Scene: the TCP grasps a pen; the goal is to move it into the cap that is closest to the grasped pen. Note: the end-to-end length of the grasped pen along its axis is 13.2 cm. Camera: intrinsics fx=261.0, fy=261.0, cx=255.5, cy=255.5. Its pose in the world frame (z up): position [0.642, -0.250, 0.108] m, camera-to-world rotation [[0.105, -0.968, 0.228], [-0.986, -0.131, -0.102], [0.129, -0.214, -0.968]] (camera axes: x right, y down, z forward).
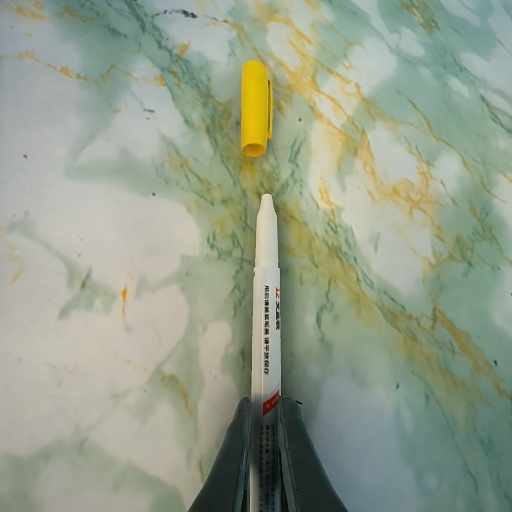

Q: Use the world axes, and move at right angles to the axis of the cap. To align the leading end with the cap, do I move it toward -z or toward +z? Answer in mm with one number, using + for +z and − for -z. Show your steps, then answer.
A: Move to the right ≈ -5.6 mm, along [0.09, -0.99, 0.14]
Move further from the camera ≈ 1.7 mm, along [0.02, -0.14, -0.99]
z: -5.6 × 0.14 + 1.7 × -0.99 = -2.5 mm
So: -2.5

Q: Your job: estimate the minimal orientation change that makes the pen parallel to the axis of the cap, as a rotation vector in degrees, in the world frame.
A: [0, 0, 0]

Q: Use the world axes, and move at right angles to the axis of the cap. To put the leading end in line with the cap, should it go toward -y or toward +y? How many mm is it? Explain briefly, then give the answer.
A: Move to the right ≈ -5.6 mm, along [0.09, -0.99, 0.14]
Move further from the camera ≈ 1.7 mm, along [0.02, -0.14, -0.99]
y: -5.6 × -0.99 + 1.7 × -0.14 = 5.3 mm
So: 5.3 mm +y

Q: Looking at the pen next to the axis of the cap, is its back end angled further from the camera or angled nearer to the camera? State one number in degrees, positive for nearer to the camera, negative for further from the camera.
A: 0

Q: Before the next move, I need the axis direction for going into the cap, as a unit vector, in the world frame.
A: [1.00, 0.10, 0.01]

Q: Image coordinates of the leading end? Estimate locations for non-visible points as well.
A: (267, 190)

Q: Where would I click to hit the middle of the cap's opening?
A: (254, 150)

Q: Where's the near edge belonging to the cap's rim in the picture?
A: (253, 143)

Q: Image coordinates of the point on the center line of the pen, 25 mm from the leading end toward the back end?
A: (266, 249)

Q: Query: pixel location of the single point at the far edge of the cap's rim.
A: (254, 156)

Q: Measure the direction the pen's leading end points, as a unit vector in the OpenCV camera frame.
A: [0.01, -0.98, 0.21]

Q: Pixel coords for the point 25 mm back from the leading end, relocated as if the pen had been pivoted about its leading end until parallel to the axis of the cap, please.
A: (266, 249)

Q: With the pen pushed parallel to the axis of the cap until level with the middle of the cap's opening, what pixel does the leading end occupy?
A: (267, 148)

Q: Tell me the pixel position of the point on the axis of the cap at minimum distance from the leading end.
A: (253, 192)
